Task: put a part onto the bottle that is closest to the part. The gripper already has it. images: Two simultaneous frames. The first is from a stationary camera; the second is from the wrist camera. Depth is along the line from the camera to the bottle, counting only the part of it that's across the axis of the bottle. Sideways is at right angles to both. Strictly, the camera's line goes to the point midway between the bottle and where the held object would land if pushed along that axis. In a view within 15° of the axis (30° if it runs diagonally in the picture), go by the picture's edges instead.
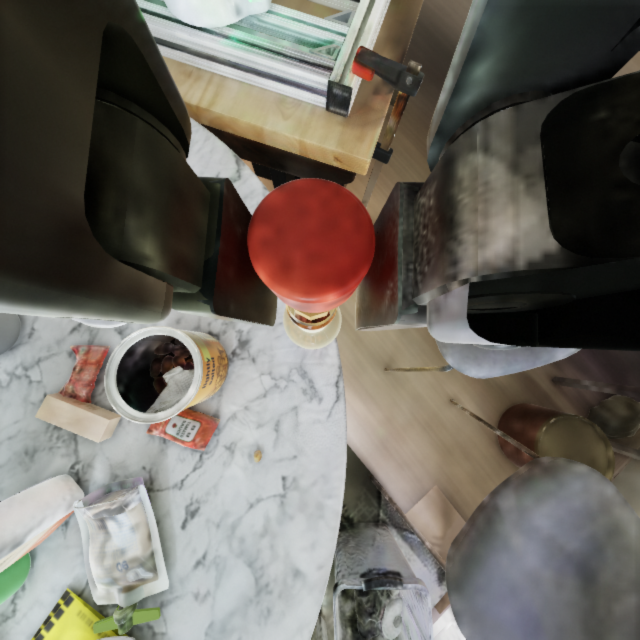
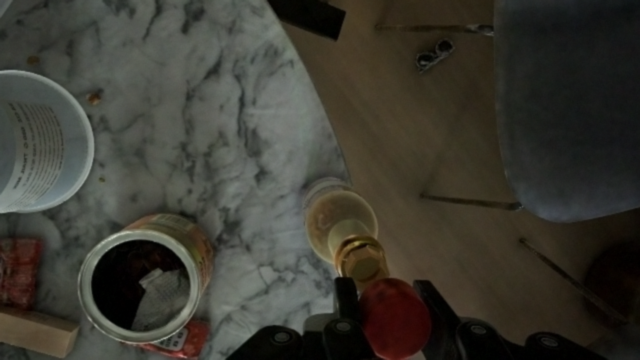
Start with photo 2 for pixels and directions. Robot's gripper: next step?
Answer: Move the part 2 mm toward the camera. Then guide it straight on.
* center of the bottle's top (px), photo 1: [312, 293]
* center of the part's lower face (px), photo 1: [313, 264]
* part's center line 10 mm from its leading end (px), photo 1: [313, 244]
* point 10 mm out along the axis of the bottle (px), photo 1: [312, 285]
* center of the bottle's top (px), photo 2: [368, 274]
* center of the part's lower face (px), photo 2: [388, 309]
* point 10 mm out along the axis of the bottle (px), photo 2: [373, 282]
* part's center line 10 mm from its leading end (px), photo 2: [395, 322]
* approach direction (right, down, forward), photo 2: [-0.08, -0.12, 0.99]
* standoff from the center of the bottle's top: 33 mm
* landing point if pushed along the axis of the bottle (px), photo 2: [370, 277]
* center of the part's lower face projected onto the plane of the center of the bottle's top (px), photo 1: [314, 297]
